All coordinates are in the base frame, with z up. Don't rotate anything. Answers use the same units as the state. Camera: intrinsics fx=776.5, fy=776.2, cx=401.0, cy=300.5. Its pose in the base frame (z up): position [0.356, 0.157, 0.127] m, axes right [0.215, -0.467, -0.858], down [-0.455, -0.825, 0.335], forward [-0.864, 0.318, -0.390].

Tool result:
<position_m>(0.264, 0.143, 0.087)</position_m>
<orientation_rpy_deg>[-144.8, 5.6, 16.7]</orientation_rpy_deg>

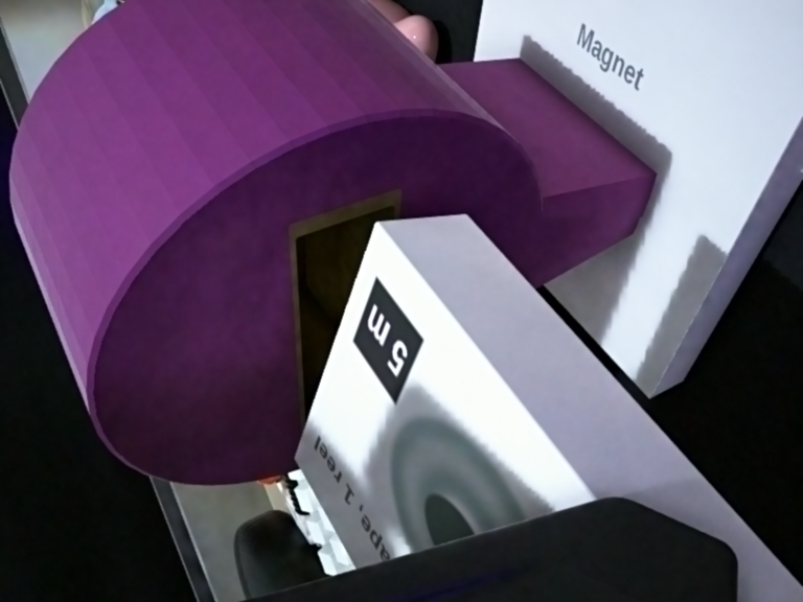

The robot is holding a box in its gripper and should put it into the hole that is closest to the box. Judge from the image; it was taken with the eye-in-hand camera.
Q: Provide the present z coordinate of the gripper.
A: 0.087
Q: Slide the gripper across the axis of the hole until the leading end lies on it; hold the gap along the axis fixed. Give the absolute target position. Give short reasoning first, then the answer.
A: Now at (0.264, 0.143, 0.087)
Move by (-0.009, -0.003, -0.002)
x: 0.264 - 0.009 = 0.255
y: 0.143 - 0.003 = 0.140
z: 0.087 - 0.002 = 0.085
=> (0.255, 0.140, 0.085)
